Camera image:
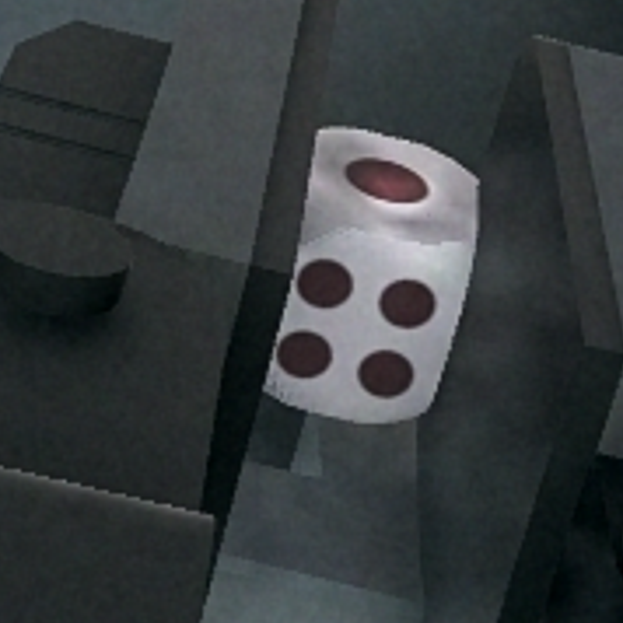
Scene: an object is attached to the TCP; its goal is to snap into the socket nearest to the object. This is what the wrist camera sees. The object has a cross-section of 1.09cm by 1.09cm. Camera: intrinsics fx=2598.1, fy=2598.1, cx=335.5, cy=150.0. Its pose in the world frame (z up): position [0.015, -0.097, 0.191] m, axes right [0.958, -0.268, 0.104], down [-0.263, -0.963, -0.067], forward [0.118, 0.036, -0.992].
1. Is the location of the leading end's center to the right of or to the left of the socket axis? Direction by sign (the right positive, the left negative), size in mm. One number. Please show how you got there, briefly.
Leading end at [333, 363], socket at [197, 405]
Gap along the axis ≈ 3.5 mm
Pushed straight in, it lands at [314, 425]
Its miss has a component of 118.4 px to the right
Scale that way ≈ 19.53 px/mm
Offset = 118.4 / 19.53 = 6.1 mm
Answer: 6.1
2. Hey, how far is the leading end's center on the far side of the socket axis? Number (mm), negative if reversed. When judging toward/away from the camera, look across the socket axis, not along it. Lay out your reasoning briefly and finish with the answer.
Leading end at [333, 363], socket at [197, 405]
Gap along the axis ≈ 3.5 mm
Pushed straight in, it lands at [314, 425]
Its miss has a component of 12.8 px further from the camera
Scale that way ≈ 6.12 px/mm
Offset = 12.8 / 6.12 = 2.1 mm
Answer: 2.1
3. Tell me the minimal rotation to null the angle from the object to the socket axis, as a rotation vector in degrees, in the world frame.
[-12, 8, -1]
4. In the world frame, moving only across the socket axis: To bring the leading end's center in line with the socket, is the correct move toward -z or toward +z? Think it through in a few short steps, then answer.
Move to the right ≈ -6.1 mm, along [0.85, -0.52, 0.08]
Move further from the camera ≈ -2.1 mm, along [0.22, 0.21, -0.95]
z: -6.1 × 0.08 + -2.1 × -0.95 = 1.5 mm
Answer: +z
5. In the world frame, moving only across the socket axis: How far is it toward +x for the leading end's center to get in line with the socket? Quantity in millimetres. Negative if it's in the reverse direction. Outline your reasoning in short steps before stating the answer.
Move to the right ≈ -6.1 mm, along [0.85, -0.52, 0.08]
Move further from the camera ≈ -2.1 mm, along [0.22, 0.21, -0.95]
x: -6.1 × 0.85 + -2.1 × 0.22 = -5.6 mm
Answer: -5.6
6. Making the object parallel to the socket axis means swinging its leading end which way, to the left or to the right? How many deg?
0°
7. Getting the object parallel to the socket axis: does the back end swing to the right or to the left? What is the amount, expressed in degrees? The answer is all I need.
0°
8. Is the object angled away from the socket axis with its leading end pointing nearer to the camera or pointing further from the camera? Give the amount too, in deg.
Further, 15°
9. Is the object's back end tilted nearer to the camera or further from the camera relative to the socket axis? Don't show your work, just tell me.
Nearer
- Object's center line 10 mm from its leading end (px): [382, 197]
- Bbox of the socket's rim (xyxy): [67, 336, 322, 479]
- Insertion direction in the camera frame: [-0.27, 0.94, 0.21]
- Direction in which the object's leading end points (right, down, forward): [-0.24, 0.86, 0.45]
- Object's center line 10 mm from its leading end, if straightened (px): [386, 180]
